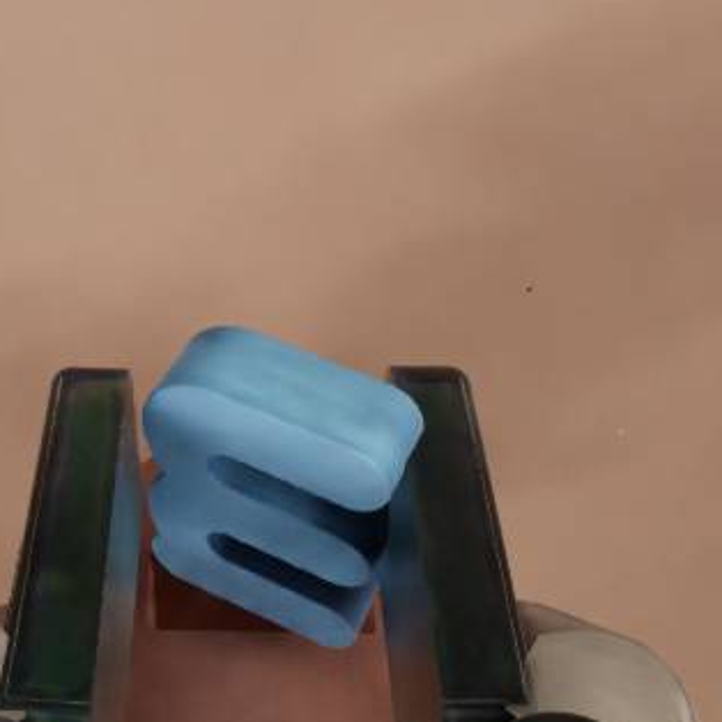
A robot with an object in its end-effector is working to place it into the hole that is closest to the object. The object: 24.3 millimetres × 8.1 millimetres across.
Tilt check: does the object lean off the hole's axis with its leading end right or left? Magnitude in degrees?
0.0°
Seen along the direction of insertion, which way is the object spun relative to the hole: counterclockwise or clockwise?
It's spun clockwise.
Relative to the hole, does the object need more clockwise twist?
No.
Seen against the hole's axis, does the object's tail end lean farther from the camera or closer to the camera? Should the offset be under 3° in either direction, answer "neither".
neither
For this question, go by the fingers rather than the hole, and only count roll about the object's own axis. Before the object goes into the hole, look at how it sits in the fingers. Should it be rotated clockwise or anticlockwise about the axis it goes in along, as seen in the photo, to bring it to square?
It should be rotated anticlockwise.
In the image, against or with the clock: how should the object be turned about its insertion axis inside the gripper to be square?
against the clock
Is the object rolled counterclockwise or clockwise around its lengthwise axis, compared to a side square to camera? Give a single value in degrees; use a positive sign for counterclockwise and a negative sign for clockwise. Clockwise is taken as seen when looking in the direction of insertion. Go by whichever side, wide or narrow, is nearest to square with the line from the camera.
-20.5
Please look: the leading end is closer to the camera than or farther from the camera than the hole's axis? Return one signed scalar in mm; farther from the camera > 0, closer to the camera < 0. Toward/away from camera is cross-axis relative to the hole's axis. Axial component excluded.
-0.6
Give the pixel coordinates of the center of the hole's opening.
x=260, y=592
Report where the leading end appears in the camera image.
x=261, y=581
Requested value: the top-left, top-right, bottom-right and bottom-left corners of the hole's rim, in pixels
x=149, y=552, x=369, y=556, x=376, y=634, x=145, y=629
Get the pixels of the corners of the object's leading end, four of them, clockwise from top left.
x=194, y=514, x=365, y=594, x=335, y=655, x=159, y=569
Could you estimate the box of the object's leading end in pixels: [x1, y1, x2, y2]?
[159, 514, 365, 655]
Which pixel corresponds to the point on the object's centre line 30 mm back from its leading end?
x=279, y=425
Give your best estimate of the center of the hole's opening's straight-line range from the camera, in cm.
12.4 cm
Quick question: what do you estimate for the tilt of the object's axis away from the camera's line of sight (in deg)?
27.6°
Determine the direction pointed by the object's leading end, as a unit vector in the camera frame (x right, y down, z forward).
[-0.01, 0.61, 0.79]
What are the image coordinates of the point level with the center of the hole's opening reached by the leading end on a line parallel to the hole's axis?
x=260, y=596
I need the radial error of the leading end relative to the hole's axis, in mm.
0.6 mm
